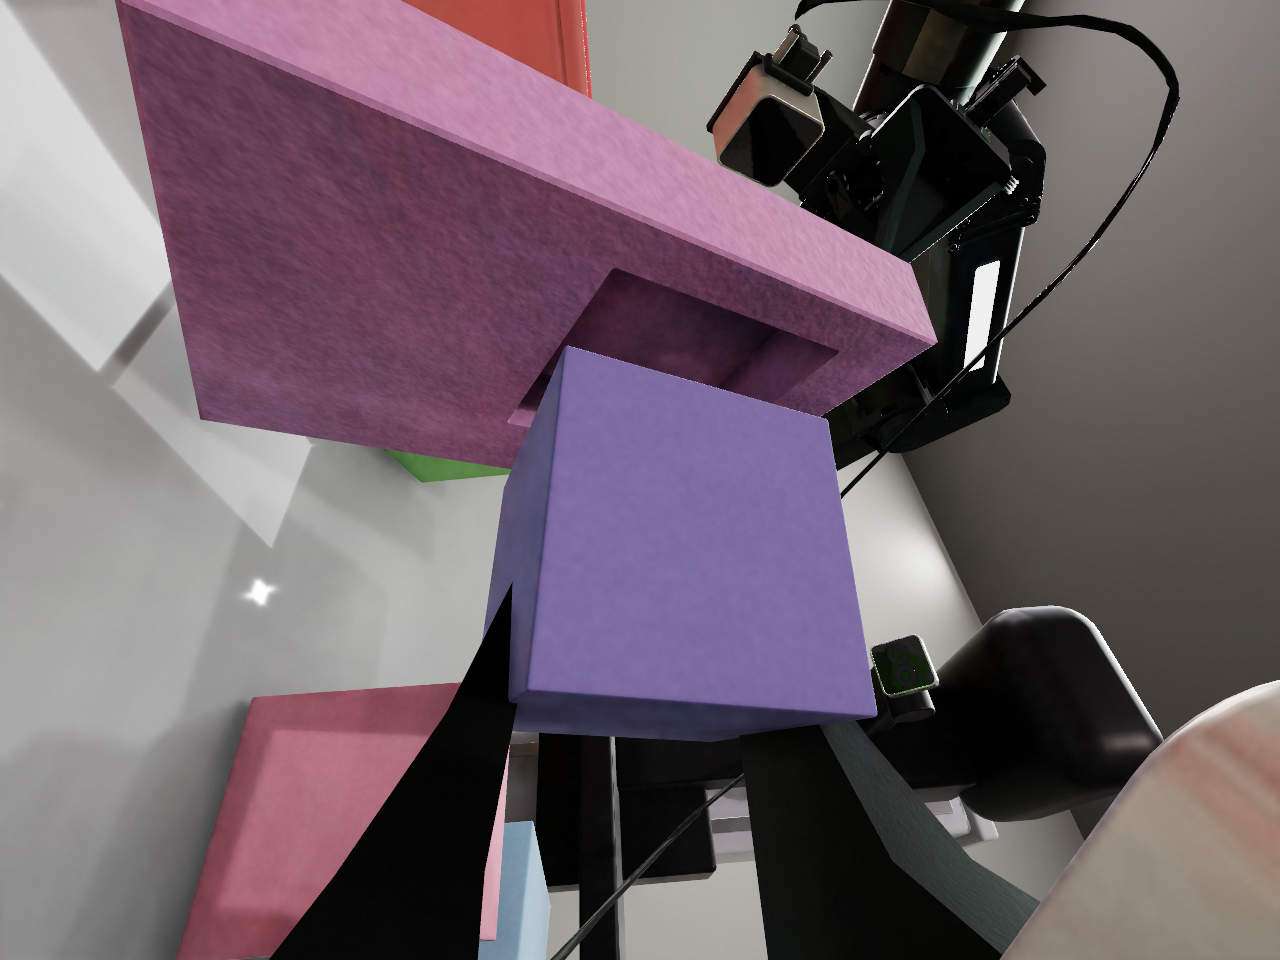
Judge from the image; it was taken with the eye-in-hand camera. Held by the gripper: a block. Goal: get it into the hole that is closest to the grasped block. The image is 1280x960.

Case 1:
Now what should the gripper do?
Swing the block's rear end 5 degrees right and 5 degrees away from the camera, pivoting on its leading end. Turn it 8 degrees clockwise, as seen from its rear end. Move the block 5.0 mm right and 4.8 mm away from the camera. Then push it straight in.
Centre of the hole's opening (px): x=665, y=389
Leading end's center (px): x=652, y=456
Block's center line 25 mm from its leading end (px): x=651, y=553
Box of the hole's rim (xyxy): [506, 267, 845, 460]
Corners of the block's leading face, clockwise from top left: x=565, y=342, x=834, y=419, x=704, y=524, x=503, y=486
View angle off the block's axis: 59 degrees
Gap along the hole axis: 21.4 mm
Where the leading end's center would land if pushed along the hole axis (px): x=645, y=381
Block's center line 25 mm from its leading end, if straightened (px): x=661, y=556
